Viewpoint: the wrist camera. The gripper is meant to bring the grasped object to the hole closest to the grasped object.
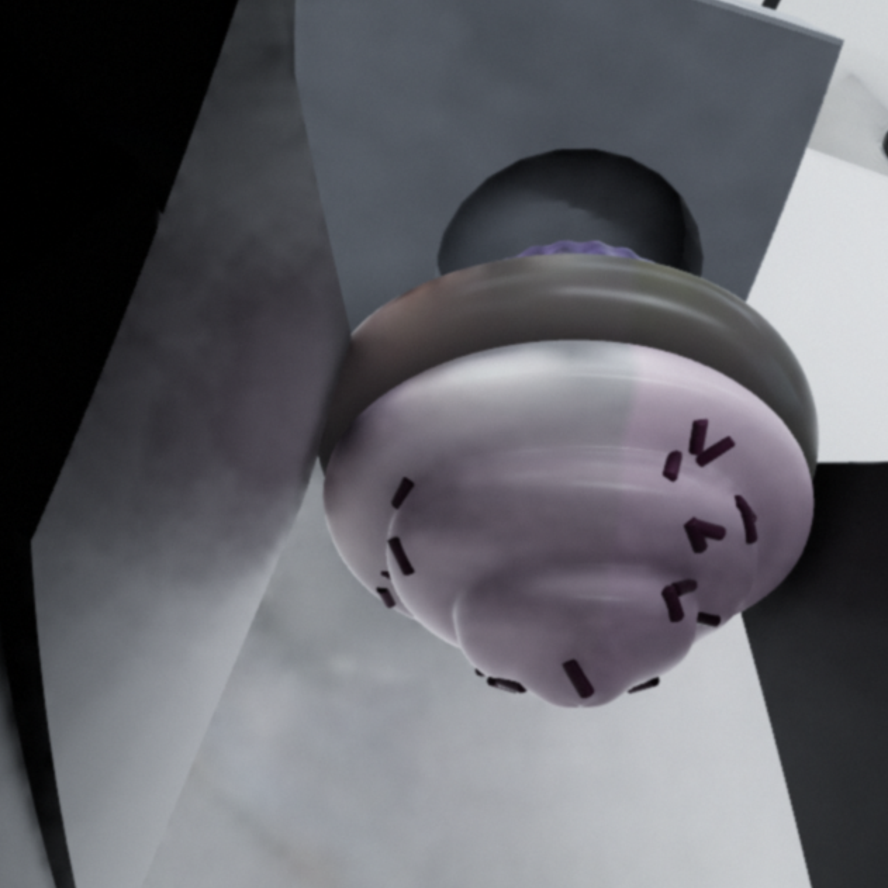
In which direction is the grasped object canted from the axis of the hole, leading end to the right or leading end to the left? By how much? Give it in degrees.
8 degrees right

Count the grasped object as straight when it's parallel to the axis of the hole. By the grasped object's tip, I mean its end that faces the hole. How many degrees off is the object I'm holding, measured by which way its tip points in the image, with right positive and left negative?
8°

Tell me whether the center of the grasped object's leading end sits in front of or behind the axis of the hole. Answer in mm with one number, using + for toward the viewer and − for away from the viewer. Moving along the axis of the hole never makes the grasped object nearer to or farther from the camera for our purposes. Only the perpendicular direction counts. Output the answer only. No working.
3.0

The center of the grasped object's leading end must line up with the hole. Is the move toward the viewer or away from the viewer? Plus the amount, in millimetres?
3.0 mm away

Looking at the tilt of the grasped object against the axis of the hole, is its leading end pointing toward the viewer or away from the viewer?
toward

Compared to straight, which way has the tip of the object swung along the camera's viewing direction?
Toward the camera

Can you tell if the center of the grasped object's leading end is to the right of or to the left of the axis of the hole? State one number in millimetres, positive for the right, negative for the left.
-1.6
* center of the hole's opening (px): (571, 277)
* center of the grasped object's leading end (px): (573, 330)
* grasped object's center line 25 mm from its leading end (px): (577, 473)
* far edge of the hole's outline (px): (599, 384)
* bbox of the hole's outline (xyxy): [435, 148, 703, 389]
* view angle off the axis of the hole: 28 degrees
